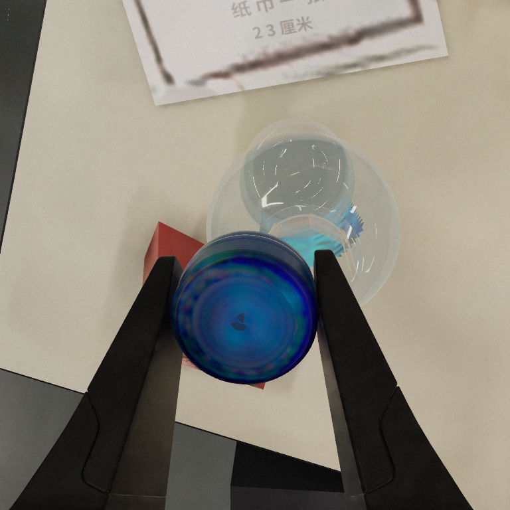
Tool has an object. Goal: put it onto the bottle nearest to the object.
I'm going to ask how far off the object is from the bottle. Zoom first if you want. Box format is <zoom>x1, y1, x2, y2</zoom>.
<zoom>130, 120, 440, 430</zoom>
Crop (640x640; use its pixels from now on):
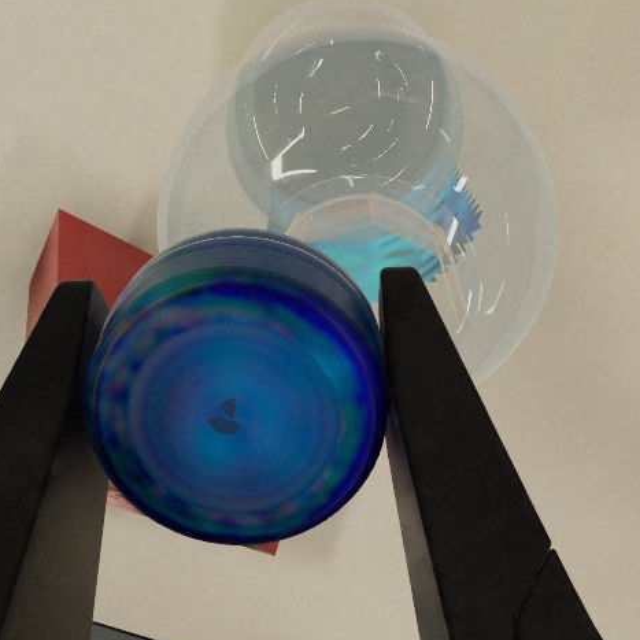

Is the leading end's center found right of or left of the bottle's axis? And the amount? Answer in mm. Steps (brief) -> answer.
Leading end at (244, 358), bottle at (364, 317)
Gap along the axis ≈ 12.3 mm
Pushed straight on, it lands at (251, 321)
Its miss has a component of 113.1 px left
Scale that way ≈ 7.78 px/mm
Offset = 113.1 / 7.78 = 14.5 mm
So: left, 14.5 mm

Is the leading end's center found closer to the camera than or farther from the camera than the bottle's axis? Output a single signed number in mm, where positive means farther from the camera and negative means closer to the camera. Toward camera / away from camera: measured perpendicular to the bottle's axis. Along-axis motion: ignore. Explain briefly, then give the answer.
Leading end at (244, 358), bottle at (364, 317)
Gap along the axis ≈ 12.3 mm
Pushed straight on, it lands at (251, 321)
Its miss has a component of 8.9 px farther from the camera
Scale that way ≈ 7.25 px/mm
Offset = 8.9 / 7.25 = 1.2 mm
So: 1.2
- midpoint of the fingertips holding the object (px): (223, 293)
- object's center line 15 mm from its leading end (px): (233, 417)
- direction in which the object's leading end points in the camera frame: [0.06, -0.33, 0.94]
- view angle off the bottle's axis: 21 degrees
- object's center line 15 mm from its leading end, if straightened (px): (232, 416)
